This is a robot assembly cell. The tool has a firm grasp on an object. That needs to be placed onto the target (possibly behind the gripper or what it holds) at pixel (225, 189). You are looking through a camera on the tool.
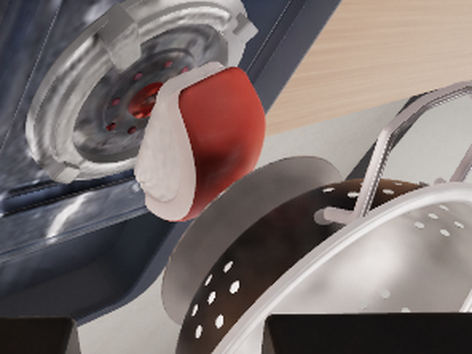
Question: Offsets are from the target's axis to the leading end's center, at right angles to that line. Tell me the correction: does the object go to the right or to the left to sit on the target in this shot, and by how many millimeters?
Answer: To the right, 3 millimeters

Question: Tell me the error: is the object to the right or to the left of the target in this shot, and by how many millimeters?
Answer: To the left, 3 millimeters

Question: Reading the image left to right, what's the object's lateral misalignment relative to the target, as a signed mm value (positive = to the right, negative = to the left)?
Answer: -3 mm

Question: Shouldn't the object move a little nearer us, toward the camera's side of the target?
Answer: No

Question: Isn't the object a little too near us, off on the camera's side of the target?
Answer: Yes

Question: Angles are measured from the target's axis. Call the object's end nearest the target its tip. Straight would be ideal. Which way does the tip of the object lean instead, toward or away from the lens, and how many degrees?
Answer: Away from the lens, 16°

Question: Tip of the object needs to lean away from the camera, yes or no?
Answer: No
